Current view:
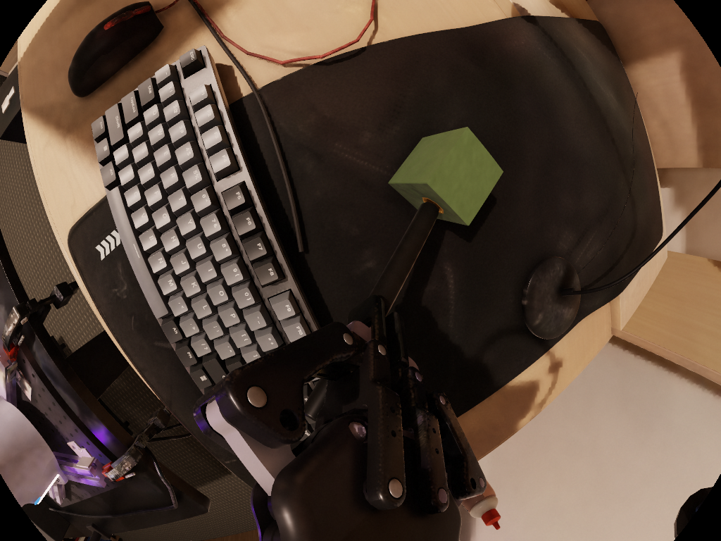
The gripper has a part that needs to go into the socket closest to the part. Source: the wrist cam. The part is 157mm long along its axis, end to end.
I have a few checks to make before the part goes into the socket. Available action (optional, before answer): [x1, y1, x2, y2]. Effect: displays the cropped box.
[360, 180, 460, 280]
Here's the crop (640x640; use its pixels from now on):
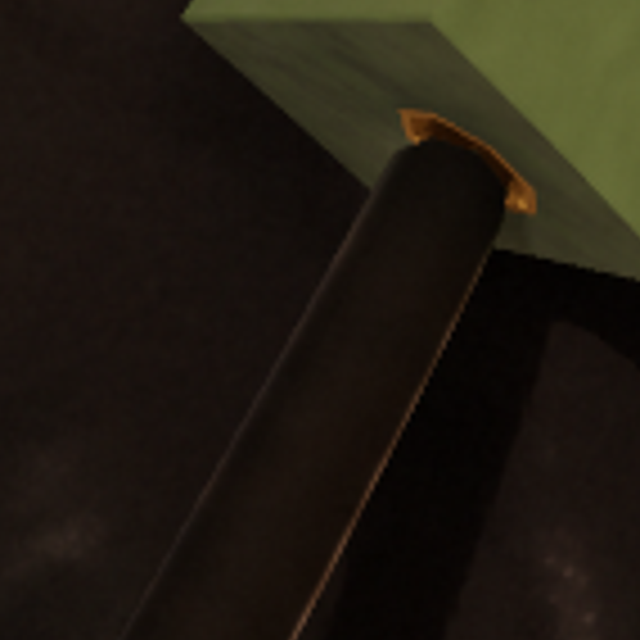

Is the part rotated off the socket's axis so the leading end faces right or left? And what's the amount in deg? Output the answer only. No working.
Left, 6°

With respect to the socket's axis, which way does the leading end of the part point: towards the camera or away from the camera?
Away

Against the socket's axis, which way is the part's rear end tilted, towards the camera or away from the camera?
Towards

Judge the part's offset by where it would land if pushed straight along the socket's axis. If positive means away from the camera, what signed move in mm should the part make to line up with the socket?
+3.1 mm

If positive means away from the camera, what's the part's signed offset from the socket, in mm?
-3.1 mm
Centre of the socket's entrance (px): (468, 162)
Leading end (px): (453, 180)
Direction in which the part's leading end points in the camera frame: [0.48, -0.78, 0.39]
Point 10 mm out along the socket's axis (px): (420, 230)
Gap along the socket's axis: 0.0037 m
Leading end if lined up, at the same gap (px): (451, 187)
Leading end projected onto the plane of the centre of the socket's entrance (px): (471, 154)
